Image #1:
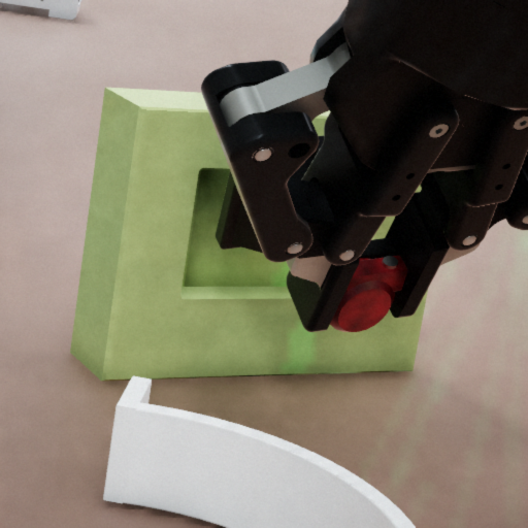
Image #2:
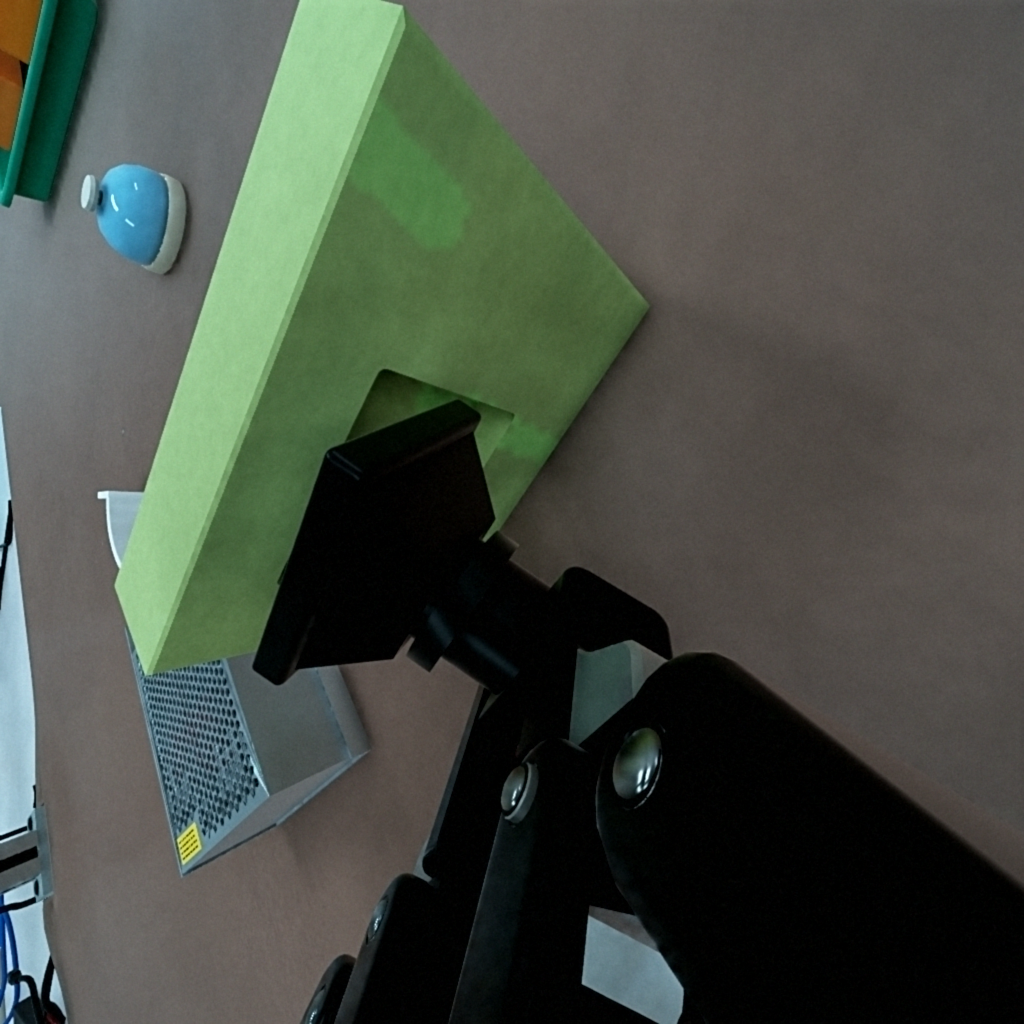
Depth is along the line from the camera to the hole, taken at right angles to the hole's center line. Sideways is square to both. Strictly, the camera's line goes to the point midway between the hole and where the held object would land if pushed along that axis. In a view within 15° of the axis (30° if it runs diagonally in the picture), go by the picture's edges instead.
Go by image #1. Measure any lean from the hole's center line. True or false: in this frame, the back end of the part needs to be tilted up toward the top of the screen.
True
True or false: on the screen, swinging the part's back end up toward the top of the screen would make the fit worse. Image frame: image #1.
False
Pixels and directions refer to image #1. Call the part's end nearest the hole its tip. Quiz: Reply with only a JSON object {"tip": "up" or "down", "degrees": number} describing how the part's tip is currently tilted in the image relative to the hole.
{"tip": "up", "degrees": 23}
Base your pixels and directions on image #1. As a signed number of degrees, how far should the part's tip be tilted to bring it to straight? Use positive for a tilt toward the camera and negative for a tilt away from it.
-11°
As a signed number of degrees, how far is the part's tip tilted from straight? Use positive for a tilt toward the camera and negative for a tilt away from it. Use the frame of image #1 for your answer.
+11°
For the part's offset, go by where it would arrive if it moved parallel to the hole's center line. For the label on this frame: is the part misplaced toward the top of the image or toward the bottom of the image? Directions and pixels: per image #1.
Top
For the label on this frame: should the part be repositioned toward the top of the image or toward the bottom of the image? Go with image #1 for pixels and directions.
Bottom
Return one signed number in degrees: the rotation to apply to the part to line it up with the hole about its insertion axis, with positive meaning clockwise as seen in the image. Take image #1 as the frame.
10
